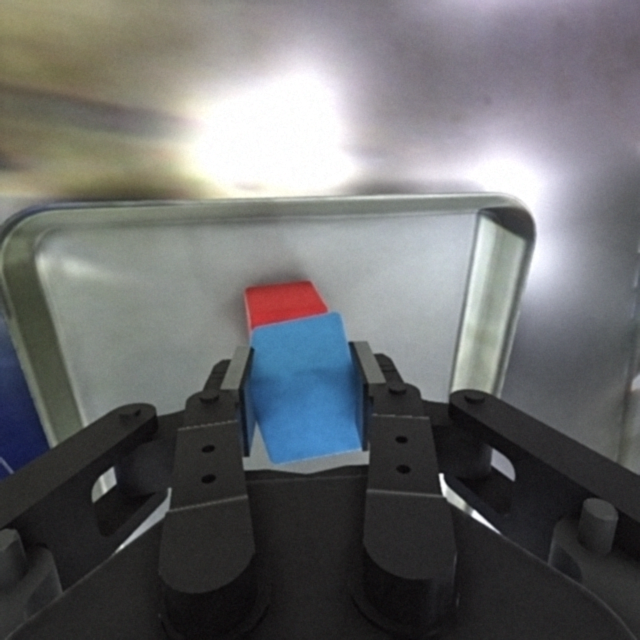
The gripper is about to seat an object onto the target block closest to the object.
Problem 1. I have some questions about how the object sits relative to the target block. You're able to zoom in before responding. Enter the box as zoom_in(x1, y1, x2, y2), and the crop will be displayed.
zoom_in(140, 220, 420, 500)
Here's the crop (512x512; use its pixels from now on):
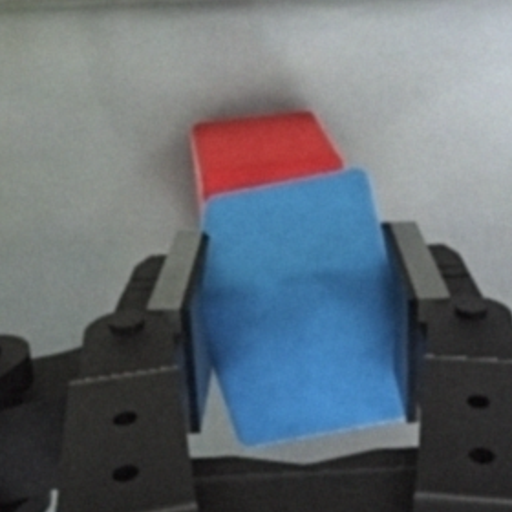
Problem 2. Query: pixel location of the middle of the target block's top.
[279, 237]
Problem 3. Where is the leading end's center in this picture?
[302, 253]
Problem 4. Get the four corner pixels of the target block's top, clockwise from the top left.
[204, 177], [344, 160], [346, 289], [218, 310]
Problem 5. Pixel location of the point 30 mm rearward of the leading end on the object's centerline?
[306, 343]
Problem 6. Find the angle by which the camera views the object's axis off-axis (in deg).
33 degrees
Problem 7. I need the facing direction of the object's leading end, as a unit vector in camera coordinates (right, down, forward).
[-0.05, -0.47, 0.88]
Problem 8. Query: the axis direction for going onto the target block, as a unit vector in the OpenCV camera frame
[-0.24, -0.43, 0.87]
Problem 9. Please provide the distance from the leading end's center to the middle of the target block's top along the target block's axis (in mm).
31 mm
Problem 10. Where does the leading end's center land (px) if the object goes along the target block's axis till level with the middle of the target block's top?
[277, 190]
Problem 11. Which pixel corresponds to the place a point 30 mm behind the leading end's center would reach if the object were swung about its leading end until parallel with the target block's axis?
[336, 337]
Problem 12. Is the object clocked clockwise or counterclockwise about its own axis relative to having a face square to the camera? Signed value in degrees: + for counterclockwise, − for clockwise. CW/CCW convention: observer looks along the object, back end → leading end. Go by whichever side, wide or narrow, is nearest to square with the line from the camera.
10
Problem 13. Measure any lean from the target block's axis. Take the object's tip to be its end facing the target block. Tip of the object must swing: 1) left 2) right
1
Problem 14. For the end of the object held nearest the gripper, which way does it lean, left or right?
left
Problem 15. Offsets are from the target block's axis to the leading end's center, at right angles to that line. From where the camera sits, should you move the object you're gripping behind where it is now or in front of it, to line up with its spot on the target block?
Behind
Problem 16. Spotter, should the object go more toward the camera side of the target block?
No
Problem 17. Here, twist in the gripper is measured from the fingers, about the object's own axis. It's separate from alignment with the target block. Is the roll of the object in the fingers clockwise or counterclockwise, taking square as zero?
Counterclockwise
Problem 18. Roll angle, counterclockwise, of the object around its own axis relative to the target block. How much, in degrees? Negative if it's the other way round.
10
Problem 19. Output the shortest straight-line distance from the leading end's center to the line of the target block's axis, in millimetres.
14 mm
